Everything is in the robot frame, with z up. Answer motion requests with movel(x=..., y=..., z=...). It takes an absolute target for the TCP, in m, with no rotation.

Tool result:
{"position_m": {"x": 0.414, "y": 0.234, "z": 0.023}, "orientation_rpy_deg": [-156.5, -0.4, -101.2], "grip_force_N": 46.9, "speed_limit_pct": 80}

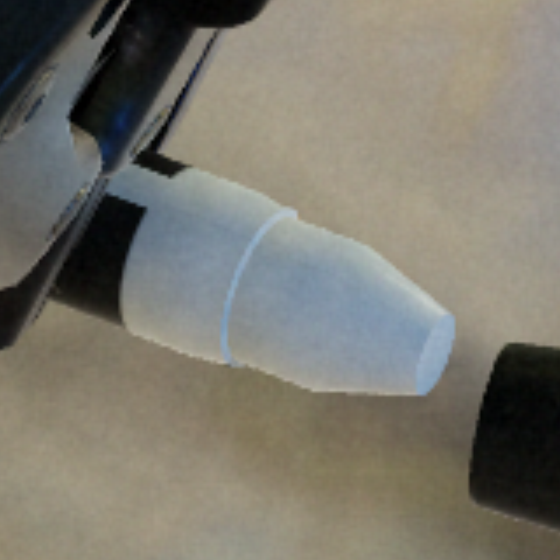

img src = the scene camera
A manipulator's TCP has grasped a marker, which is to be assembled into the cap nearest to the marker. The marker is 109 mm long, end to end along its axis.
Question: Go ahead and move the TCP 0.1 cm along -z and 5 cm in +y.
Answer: movel(x=0.414, y=0.284, z=0.022)
